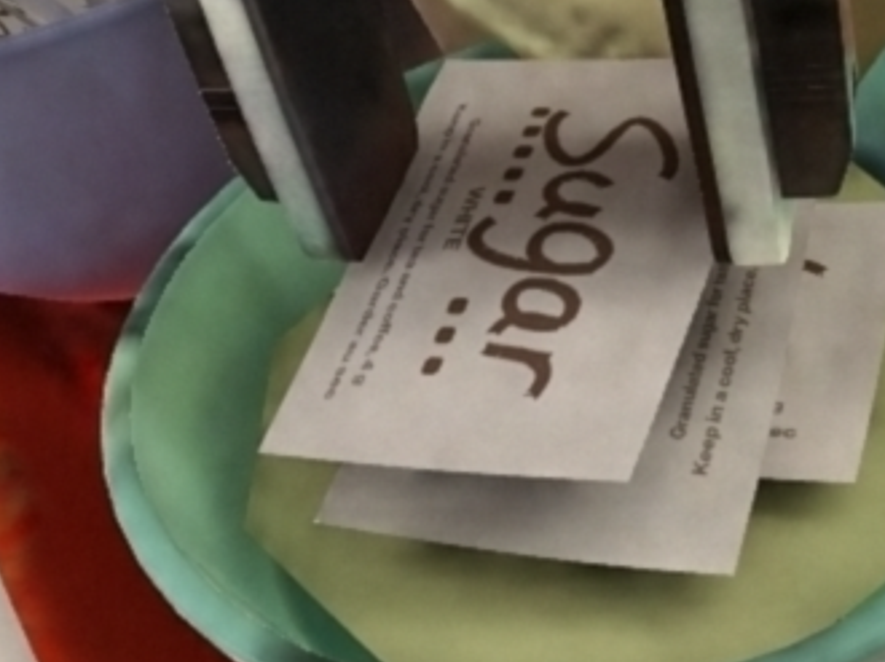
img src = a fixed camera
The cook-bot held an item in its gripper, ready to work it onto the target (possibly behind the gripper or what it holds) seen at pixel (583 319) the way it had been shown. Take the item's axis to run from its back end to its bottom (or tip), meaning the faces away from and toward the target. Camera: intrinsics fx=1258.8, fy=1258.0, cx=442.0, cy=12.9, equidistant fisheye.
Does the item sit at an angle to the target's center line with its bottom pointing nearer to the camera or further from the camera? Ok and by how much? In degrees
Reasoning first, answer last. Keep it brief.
If it were straight, the item would be seen about 53° from end-on
It's seen about 53° from end-on
Its back end leans 53 - 53 = 0°
Answer: 0°

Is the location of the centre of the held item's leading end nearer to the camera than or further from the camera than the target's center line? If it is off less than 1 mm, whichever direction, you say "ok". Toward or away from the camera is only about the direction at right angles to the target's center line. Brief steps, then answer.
Bottom at [540, 232], target at [583, 319]
Gap along the axis ≈ 11.4 mm
Pushed straight on, it lands at [562, 314]
Its miss has a component of 9.6 px further from the camera
Scale that way ≈ 6.2 px/mm
Offset = 9.6 / 6.2 = 1.5 mm
Answer: further

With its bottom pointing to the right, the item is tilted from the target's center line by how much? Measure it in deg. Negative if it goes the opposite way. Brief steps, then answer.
Bottom at [540, 232]
10 mm back along its center line: [519, 151]
If it were straight, that would be at [518, 151]
The difference has a component of 0.7 px to the right
At about 10.42 px/mm, that's 0.7 / 10.42 = 0.1 mm
Its back end leans asin(0.1 / 10) = 1° that way, so its bottom points to the left
Answer: -1

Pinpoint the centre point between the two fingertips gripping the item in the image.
[564, 206]

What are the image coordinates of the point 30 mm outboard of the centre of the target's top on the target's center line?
[522, 79]
